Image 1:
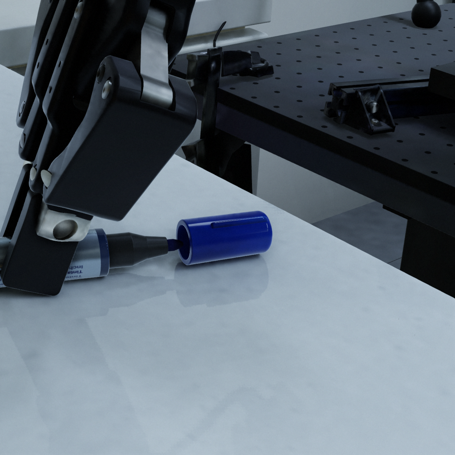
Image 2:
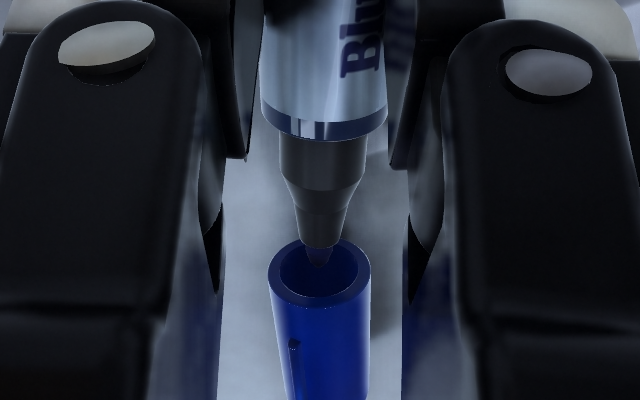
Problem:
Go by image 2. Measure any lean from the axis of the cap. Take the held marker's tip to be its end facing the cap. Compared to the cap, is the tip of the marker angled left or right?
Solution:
Left.
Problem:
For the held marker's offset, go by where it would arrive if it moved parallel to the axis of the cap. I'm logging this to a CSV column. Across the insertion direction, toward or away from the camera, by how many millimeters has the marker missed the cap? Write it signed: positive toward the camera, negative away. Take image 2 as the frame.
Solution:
-1
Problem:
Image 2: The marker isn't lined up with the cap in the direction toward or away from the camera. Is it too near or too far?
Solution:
Too far
